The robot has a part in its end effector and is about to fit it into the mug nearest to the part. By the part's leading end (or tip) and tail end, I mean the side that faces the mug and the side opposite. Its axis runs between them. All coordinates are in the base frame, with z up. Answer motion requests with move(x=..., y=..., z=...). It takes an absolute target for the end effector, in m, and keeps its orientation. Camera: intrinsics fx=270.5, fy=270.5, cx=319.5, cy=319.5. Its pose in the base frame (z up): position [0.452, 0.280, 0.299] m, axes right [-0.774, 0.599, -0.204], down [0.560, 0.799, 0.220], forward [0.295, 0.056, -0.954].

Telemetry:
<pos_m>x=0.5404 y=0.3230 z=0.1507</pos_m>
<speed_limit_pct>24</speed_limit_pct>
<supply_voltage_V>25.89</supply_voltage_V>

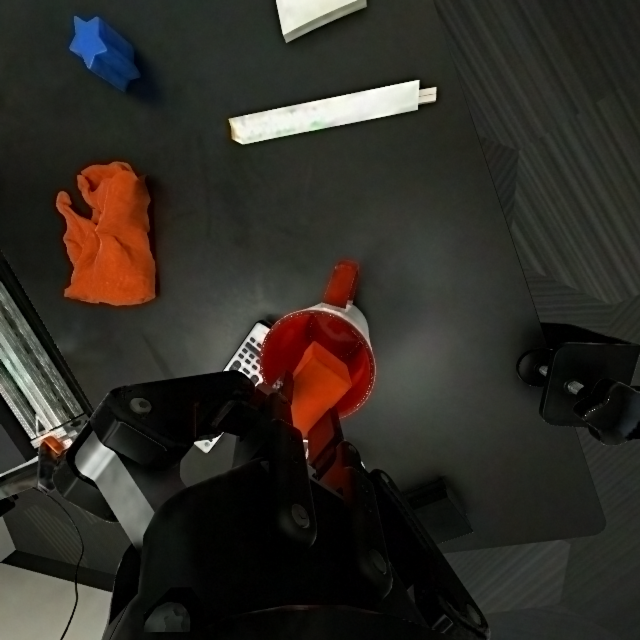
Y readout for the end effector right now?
0.3230

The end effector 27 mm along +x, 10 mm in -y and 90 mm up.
move(x=0.5674, y=0.3130, z=0.2407)
